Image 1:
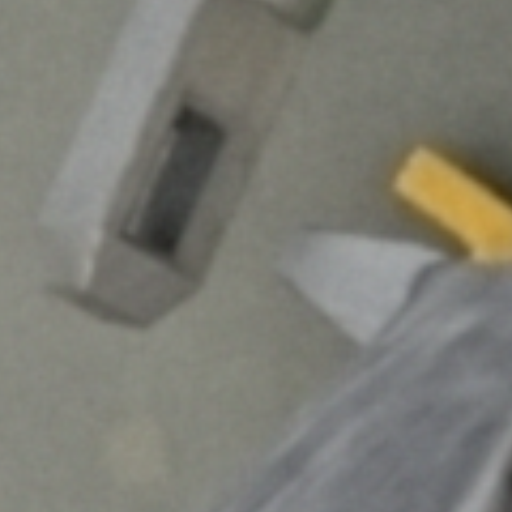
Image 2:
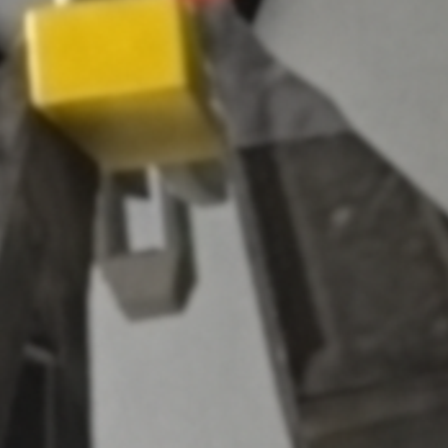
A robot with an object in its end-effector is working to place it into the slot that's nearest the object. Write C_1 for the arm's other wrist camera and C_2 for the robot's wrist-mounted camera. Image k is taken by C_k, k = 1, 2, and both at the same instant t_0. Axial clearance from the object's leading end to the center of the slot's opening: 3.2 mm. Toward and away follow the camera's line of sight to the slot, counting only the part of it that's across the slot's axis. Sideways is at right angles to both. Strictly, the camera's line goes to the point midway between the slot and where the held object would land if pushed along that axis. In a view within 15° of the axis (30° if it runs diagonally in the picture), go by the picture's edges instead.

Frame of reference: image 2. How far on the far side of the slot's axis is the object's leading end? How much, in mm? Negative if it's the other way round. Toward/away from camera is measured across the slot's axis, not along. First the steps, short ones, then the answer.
Image 2: leading end at (212, 187), slot at (131, 203)
Image 1: leading end at (302, 259), slot at (185, 180)
Let g be the gap along the axis, d the offset away from image 2's camera, and s the offset to the right in image 2
s ≈ 7.8 mm
In image 2 it looks -2.5 mm out along the axis: 0.46 g + 0.89 d - 0.03 s = -2.5
In image 1 it looks 5.0 mm across the axis (down is positive): -0.99 d + 0.1 s = 5.0
Solving: g = 3.3 mm, d = -4.3 mm
So: -4.3
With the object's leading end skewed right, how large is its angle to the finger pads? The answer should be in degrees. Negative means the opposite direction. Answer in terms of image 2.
1
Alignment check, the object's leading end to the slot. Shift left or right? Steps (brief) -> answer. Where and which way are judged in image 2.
Leading end at (212, 187), slot at (131, 203)
Gap along the axis ≈ 3.2 mm
Pushed straight in, it lands at (218, 201)
Its miss has a component of 78.7 px right
Scale that way ≈ 10.1 px/mm
Offset = 78.7 / 10.1 = 7.8 mm
So: Left
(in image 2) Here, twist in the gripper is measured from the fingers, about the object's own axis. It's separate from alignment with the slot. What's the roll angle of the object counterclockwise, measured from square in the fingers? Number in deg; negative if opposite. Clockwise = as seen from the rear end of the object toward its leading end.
-3
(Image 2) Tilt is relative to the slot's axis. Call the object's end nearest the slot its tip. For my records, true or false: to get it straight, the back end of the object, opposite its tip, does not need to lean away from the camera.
False
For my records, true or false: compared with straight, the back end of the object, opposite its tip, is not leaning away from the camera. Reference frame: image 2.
True
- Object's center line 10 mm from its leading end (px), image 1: (377, 292)
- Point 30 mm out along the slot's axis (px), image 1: (460, 187)
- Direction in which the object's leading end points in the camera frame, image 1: [-0.44, -0.24, 0.86]
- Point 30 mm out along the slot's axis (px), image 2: (51, 66)
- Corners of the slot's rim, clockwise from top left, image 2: (104, 162), (149, 154), (158, 246), (113, 253)
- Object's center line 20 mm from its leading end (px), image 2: (174, 136)
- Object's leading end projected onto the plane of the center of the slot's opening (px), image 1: (276, 257)
